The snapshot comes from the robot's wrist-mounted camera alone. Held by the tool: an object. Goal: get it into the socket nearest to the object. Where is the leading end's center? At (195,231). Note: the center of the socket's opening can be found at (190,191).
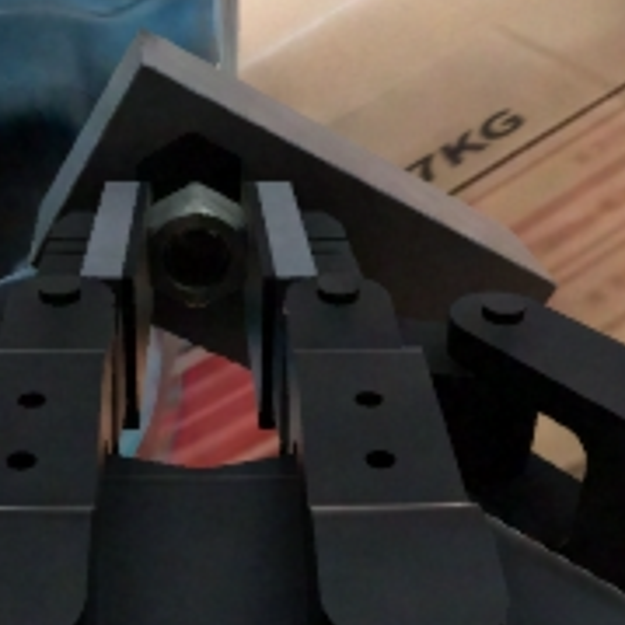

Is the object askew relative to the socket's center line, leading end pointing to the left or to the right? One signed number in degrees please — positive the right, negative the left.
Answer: 3
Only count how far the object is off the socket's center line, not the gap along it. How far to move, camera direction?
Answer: 5.6 mm toward the camera.
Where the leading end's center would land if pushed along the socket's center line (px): (194,224)
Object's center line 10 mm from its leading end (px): (196,256)
